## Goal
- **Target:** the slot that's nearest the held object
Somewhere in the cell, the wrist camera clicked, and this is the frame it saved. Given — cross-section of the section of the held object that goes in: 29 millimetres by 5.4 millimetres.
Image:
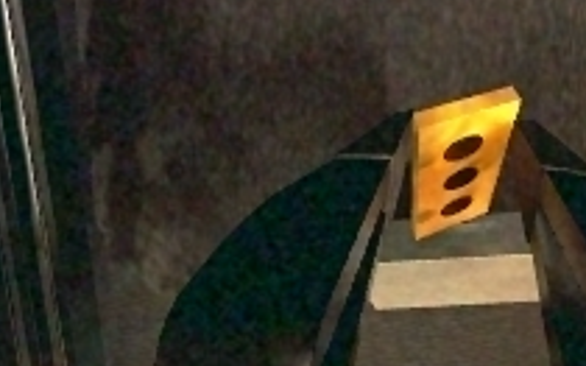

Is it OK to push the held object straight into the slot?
Not yet. Swing the held object's tail end 10 degrees to the left and 6 degrees further from the camera, pivoting on its leading end. Turn it 23 degrees clockwise, as seen from its tail end. Move the held object 2.1 mm to the right and 5.0 mm further from the camera. Then slide it straight in.

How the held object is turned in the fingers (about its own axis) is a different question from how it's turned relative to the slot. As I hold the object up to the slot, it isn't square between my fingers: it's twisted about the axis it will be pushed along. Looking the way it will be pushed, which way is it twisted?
Counterclockwise

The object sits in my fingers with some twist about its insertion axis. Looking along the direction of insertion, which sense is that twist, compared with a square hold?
Counterclockwise
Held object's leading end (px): (449, 219)
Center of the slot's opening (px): (459, 234)
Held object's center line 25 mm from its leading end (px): (455, 187)
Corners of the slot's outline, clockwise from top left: (420, 226), (498, 221), (499, 243), (418, 248)
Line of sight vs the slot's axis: 26 degrees
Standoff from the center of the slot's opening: 23.6 mm
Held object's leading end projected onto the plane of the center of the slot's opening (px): (456, 247)
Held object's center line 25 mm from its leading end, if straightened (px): (441, 183)
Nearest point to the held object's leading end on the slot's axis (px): (452, 205)
